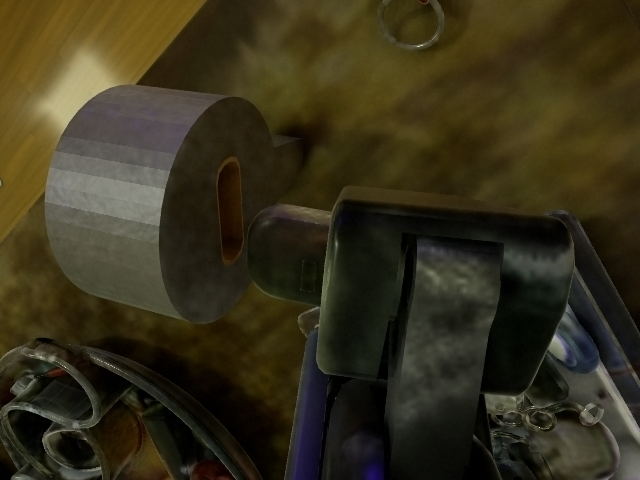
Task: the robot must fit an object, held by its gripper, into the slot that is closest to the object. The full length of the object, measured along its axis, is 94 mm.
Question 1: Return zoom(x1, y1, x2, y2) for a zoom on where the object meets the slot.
zoom(120, 80, 380, 340)
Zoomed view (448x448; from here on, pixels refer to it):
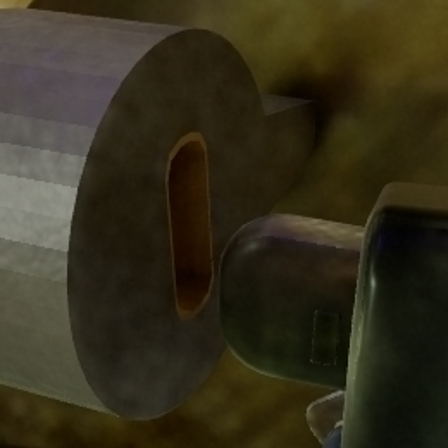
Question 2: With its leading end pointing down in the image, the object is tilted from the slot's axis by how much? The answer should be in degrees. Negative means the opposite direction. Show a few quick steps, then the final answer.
Leading end at (220, 286)
20 mm back along its center line: (314, 304)
If it were straight, that would be at (310, 306)
The difference has a component of 2.1 px up in the image
At about 4.95 px/mm, that's 2.1 / 4.95 = 0.4 mm
Its back end leans asin(0.4 / 20) = 1° that way, so its leading end points down in the image
Final answer: +1
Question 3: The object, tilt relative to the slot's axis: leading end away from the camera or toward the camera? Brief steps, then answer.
If it were straight, the object would be seen about 65° from end-on
It's seen about 74° from end-on
Its back end leans 74 - 65 = 9° away from the camera, so its leading end points toward the camera
Final answer: Toward
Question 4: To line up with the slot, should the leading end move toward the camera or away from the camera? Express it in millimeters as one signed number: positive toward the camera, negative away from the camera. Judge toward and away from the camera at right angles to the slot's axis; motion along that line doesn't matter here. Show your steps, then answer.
Leading end at (220, 286), slot at (191, 230)
Gap along the axis ≈ 10.8 mm
Pushed straight in, it lands at (174, 277)
Its miss has a component of 6.6 px toward the camera
Scale that way ≈ 2.21 px/mm
Offset = 6.6 / 2.21 = 3.0 mm
Final answer: -3.0
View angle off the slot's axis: 63°
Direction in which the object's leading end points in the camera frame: [-0.97, -0.18, 0.14]
